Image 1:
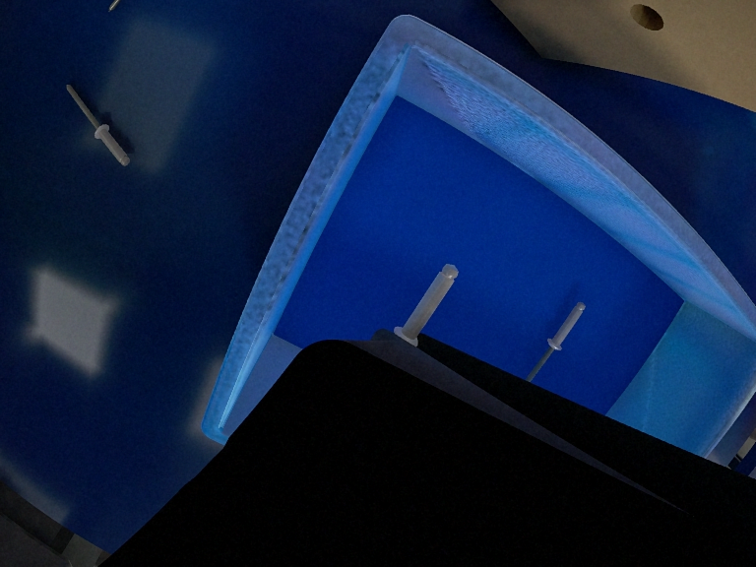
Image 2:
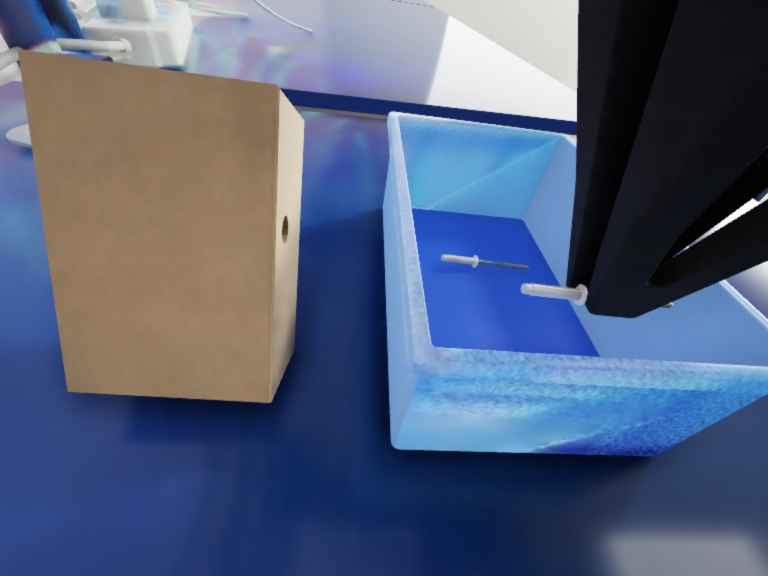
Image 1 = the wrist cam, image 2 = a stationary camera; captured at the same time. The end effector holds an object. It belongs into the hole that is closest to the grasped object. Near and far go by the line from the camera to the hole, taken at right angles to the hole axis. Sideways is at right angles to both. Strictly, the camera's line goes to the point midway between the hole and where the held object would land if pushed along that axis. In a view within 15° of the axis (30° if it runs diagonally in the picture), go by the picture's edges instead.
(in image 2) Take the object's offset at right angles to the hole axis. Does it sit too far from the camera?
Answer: No.

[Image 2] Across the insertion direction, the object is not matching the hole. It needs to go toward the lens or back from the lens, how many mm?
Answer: Back from the lens, 1.6 mm.

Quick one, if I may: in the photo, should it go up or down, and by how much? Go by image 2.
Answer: Up, 9.6 mm
